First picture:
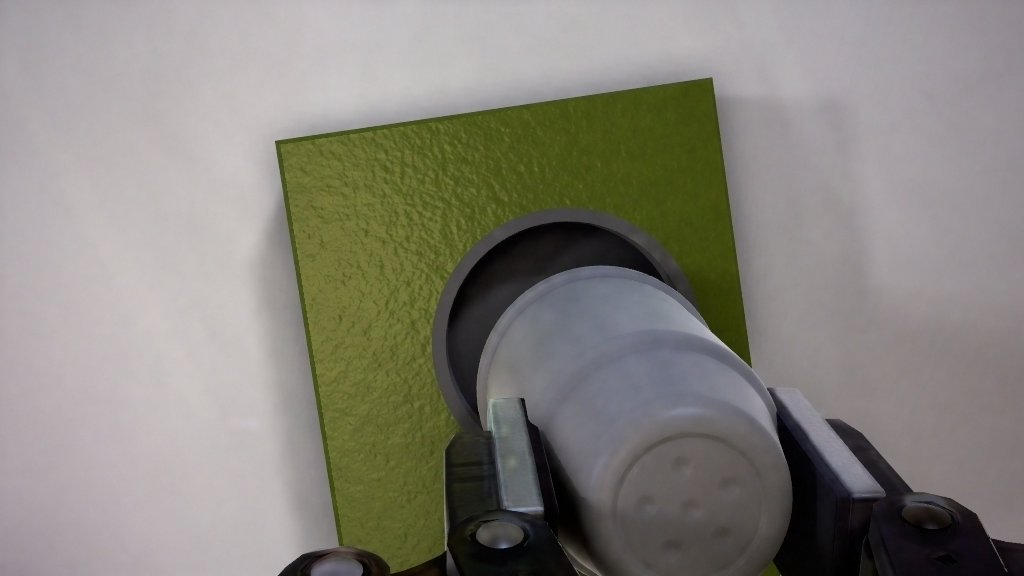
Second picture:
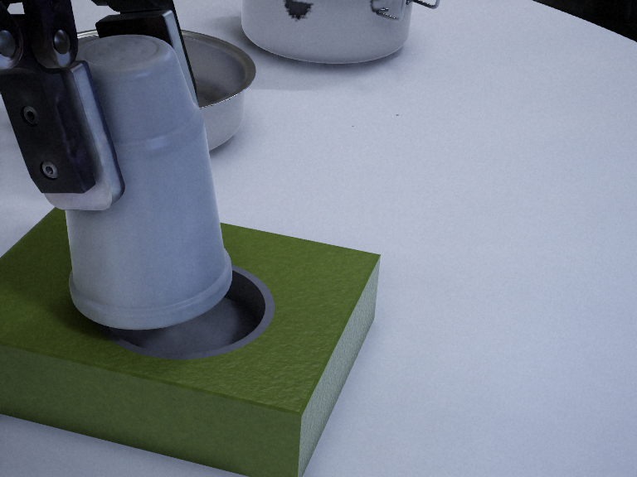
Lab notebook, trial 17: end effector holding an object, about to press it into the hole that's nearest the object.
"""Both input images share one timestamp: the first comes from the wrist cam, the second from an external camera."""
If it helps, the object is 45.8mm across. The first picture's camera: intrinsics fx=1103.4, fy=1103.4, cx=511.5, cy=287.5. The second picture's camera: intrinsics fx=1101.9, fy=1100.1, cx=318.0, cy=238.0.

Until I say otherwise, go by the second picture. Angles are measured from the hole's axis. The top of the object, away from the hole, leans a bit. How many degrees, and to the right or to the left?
6° to the left

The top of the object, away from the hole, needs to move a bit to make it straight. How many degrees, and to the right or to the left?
6° to the right

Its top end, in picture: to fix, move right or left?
right

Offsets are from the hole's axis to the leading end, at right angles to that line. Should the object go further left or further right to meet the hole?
right

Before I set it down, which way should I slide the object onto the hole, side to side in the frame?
Right

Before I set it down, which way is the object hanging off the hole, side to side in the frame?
Left
